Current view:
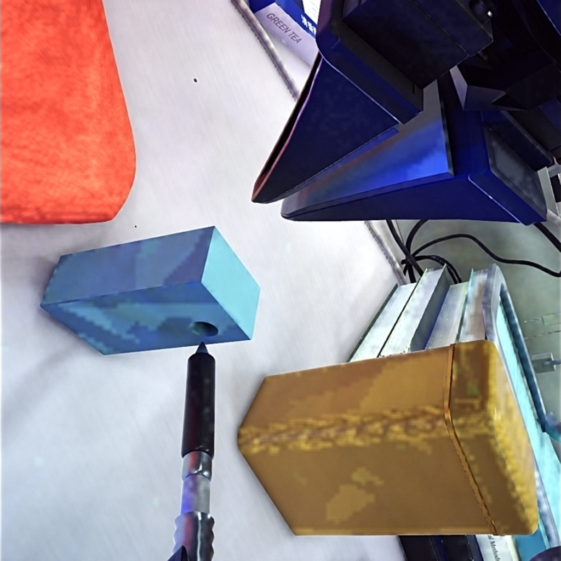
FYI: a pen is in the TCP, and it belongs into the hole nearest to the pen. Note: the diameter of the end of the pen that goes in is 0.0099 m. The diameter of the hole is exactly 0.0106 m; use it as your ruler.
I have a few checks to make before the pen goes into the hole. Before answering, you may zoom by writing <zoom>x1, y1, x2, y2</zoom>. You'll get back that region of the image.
<zoom>150, 300, 290, 440</zoom>
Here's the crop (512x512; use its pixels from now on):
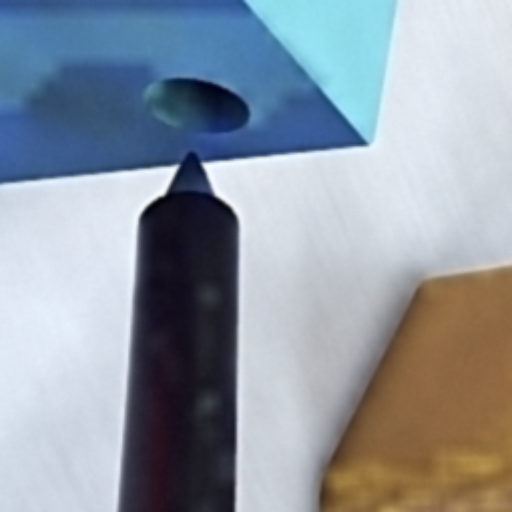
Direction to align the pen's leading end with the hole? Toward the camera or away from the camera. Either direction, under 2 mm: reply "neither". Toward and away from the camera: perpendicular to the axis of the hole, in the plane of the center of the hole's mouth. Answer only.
Toward
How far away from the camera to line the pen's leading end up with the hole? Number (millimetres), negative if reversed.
-8.9
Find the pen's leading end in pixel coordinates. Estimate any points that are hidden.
(191, 155)
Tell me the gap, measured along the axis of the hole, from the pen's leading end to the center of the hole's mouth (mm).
0.8 mm
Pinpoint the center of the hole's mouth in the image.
(196, 106)
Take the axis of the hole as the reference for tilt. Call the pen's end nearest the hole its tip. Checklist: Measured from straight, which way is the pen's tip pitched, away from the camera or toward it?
The tip is pitched 22° away from the camera.
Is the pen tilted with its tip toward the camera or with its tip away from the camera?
It's tilted 22° with its tip away from the camera.
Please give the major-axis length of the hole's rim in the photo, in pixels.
108 px
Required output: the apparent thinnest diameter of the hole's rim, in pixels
52 px
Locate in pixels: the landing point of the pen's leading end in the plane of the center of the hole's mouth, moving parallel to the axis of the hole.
(193, 148)
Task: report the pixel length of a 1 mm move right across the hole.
10.2
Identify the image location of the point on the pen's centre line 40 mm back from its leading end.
(178, 464)
